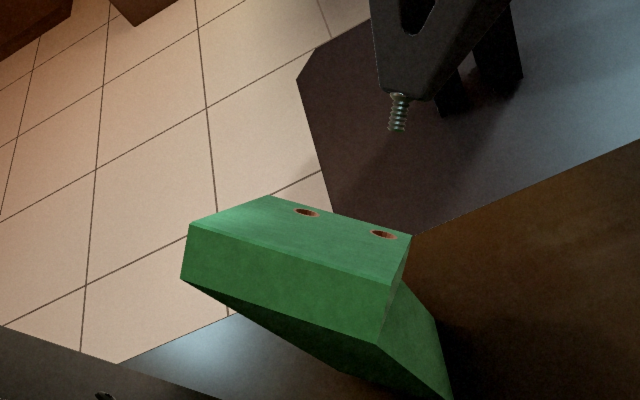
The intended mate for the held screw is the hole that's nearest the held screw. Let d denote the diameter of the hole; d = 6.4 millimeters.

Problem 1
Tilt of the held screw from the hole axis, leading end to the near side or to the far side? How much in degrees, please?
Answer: 2° to the near side
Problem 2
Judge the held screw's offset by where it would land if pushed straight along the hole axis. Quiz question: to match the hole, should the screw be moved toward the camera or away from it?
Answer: Away from it
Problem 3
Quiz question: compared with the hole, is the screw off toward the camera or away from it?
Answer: Toward it
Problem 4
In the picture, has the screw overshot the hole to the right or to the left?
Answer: It has overshot to the left.
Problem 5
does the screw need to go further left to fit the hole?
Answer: no
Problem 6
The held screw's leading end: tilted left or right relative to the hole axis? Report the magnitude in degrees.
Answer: 3° right
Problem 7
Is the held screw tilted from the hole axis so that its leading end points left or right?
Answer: right
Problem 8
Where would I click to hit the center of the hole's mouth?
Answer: (383, 234)
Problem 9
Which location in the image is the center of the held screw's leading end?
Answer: (395, 131)
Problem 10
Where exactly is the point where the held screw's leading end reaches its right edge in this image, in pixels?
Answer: (404, 132)
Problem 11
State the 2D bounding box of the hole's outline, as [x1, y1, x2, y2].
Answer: [372, 230, 394, 238]
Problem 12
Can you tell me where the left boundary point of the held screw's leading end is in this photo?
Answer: (386, 129)
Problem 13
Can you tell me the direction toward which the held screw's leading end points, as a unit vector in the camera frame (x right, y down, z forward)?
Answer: [-0.17, 0.97, 0.16]
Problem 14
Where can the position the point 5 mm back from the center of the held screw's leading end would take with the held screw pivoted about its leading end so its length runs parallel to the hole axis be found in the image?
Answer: (400, 112)
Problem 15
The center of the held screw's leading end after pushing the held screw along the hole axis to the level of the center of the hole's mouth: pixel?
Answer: (370, 232)
